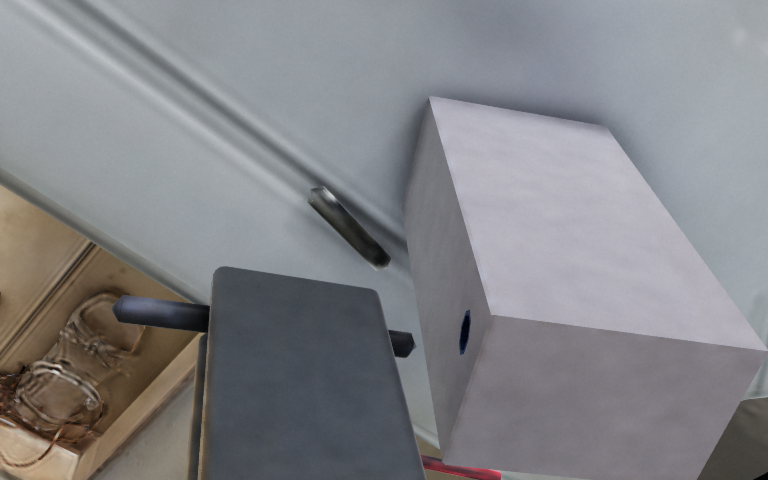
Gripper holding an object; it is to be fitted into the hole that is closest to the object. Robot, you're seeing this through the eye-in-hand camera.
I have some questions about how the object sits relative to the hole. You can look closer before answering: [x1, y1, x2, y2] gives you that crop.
[370, 280, 500, 410]
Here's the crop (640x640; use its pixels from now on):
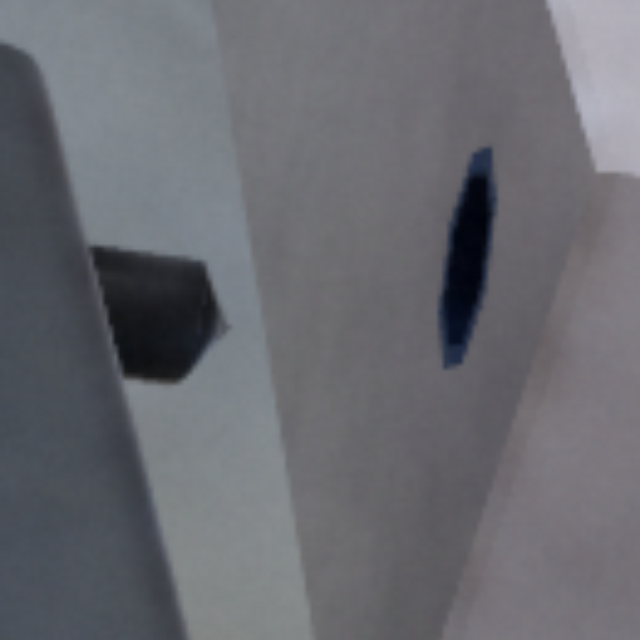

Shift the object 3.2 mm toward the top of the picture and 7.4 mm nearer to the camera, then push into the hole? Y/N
No. Tilt the object's rear end 7 degrees further from the camera, pivoting on its leading end. Then make that move, and slide it straight in.

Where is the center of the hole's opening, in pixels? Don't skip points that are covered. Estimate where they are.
(467, 258)

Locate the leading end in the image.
(229, 327)

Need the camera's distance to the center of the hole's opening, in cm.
13.1 cm

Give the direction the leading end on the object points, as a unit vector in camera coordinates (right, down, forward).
[0.95, 0.16, 0.27]

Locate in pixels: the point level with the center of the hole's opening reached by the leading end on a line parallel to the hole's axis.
(398, 348)

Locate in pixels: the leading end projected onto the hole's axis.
(290, 235)

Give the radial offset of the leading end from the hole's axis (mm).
8.0
